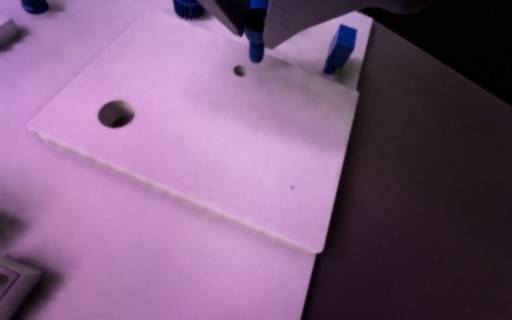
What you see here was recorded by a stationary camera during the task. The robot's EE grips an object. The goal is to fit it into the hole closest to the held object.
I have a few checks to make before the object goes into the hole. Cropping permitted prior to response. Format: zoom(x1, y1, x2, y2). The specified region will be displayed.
zoom(220, 0, 330, 110)
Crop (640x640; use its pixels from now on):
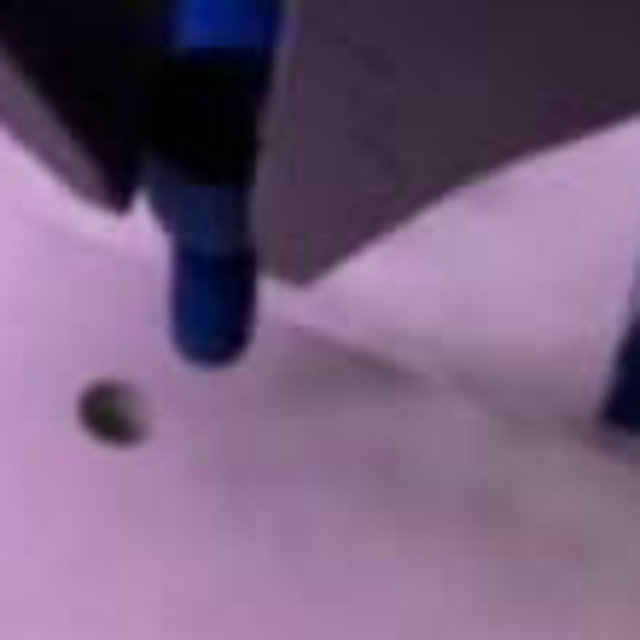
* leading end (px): (210, 330)
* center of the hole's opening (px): (121, 411)
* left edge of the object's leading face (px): (169, 325)
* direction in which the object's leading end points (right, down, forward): [-0.04, 0.15, 0.99]
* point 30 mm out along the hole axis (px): (151, 140)
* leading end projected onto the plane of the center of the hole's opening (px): (195, 416)
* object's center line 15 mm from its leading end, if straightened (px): (235, 191)

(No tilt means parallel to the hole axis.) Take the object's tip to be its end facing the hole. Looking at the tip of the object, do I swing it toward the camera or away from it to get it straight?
Toward

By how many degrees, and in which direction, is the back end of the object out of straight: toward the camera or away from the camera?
16°, toward the camera

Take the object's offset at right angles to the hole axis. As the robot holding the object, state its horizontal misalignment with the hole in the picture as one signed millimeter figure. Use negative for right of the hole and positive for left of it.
-7.8 mm

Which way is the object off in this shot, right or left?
It's off to the right.

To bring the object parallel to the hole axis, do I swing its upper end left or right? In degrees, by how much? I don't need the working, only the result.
5° right

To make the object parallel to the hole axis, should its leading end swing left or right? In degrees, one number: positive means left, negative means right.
5
